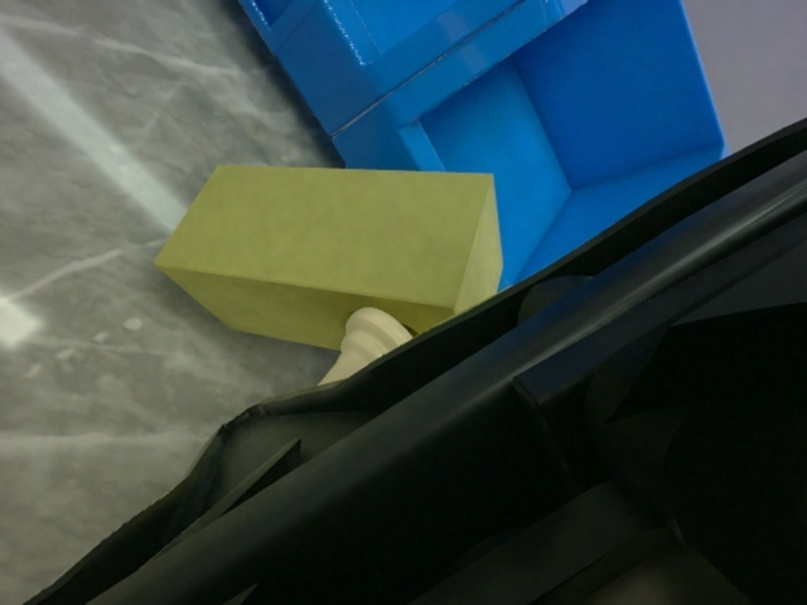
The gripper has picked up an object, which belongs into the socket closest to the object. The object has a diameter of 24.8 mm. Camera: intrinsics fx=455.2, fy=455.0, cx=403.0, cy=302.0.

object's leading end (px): x=389, y=343
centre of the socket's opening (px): x=382, y=335
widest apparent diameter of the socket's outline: 94 px
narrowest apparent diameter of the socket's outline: 34 px
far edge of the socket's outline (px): x=377, y=350
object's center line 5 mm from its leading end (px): x=377, y=355
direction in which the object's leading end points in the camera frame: [0.64, -0.56, 0.52]
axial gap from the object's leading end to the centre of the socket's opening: 6.4 mm
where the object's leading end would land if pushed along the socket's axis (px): x=397, y=323

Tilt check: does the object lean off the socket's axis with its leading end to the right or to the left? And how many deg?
25.0 degrees right

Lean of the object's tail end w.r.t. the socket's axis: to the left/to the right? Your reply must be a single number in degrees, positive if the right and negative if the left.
-25.0

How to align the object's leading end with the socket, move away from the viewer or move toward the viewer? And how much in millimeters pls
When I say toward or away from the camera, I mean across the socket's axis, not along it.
12.0 mm away

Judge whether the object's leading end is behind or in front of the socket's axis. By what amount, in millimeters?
12.0 mm in front

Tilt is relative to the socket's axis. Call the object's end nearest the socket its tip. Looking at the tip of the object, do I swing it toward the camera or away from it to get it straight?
Toward

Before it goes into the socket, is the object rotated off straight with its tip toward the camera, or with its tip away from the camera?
It's rotated with its tip away from the camera.
